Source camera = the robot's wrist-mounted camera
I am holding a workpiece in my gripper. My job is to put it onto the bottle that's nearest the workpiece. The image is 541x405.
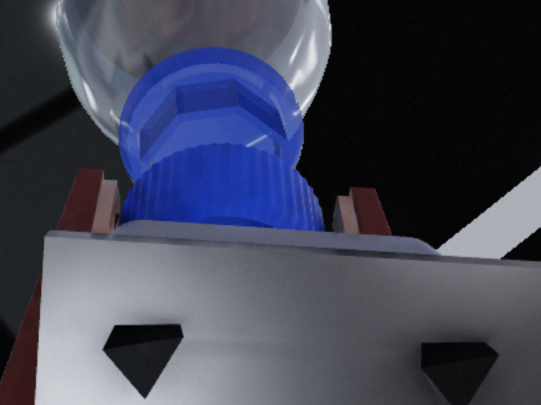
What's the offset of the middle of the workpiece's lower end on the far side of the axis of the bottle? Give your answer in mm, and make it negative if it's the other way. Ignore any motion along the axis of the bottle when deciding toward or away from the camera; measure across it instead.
3.0
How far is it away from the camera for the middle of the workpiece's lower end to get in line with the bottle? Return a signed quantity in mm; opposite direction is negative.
-3.0
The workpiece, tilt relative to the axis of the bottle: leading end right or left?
Right
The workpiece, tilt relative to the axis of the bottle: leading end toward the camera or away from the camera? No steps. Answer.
Toward
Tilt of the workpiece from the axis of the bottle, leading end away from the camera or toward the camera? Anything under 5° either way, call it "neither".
Toward
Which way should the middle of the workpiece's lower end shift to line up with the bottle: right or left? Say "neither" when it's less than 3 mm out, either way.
neither
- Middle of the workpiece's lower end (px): x=221, y=230
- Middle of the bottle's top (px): x=217, y=177
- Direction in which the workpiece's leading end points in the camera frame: [-0.03, -0.52, 0.85]
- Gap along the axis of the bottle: 12.0 mm
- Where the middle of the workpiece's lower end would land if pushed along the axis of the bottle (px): x=216, y=194
